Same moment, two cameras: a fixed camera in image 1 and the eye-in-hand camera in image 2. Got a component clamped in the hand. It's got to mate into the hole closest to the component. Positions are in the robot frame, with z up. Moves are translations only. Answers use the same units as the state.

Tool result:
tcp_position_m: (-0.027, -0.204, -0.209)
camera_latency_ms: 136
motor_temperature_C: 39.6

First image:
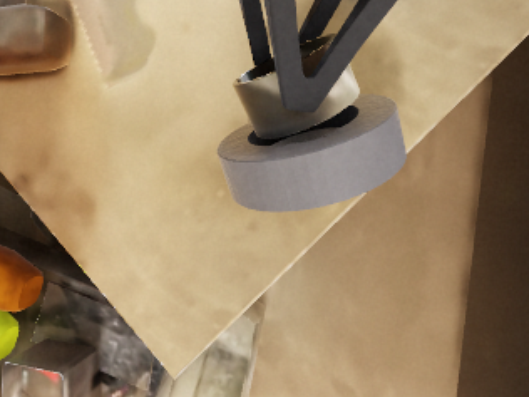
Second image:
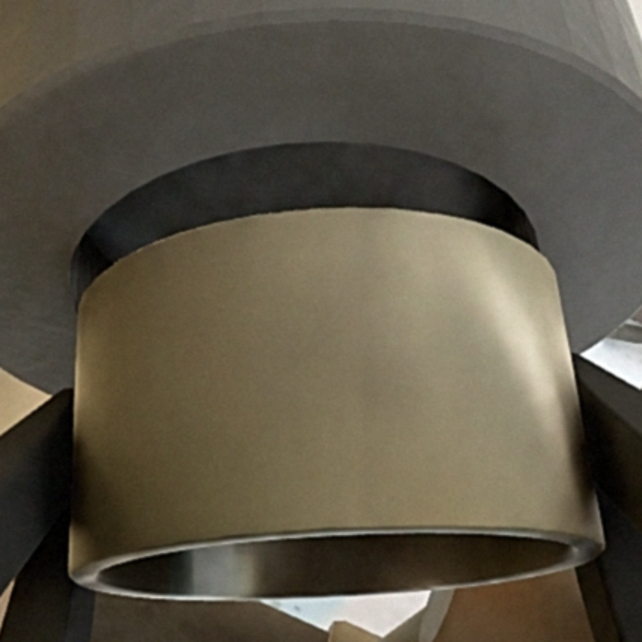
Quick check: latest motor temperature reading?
39.6 C
